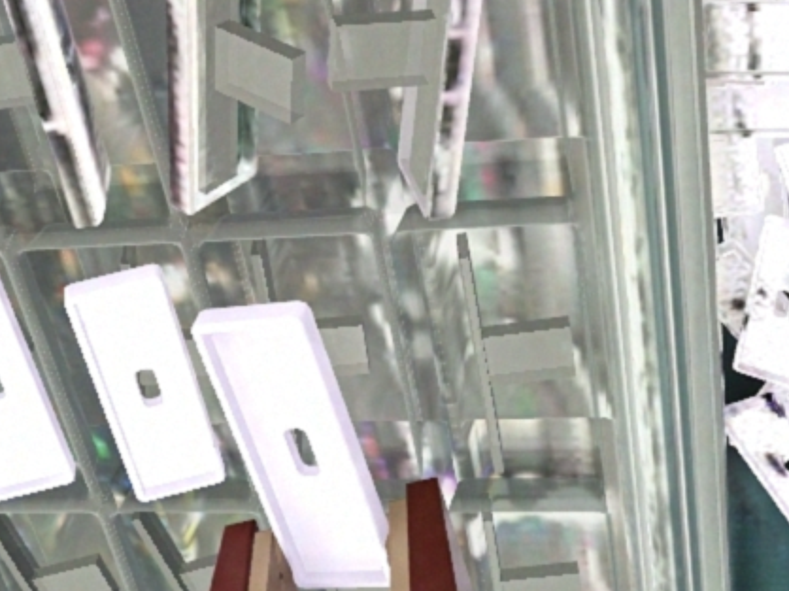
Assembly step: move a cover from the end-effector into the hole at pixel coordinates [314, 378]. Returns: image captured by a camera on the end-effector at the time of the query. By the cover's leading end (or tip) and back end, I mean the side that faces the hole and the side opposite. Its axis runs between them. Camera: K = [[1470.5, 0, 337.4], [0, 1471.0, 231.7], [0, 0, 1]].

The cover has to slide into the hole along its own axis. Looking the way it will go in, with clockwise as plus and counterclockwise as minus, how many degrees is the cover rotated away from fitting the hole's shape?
-6°

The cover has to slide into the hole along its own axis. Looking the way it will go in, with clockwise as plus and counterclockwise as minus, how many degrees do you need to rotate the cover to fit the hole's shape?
+6°

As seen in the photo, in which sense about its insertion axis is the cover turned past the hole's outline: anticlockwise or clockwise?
anticlockwise

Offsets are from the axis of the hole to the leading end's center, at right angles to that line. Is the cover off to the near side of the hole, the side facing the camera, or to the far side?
near

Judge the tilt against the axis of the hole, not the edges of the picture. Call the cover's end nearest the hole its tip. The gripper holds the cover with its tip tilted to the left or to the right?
The tip is tilted to the right.

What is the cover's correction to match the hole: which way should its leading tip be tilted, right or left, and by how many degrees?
Left, 4 degrees

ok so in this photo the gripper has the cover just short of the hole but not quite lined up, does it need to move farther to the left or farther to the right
farther to the left

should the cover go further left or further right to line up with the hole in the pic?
further left

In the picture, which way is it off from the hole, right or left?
right
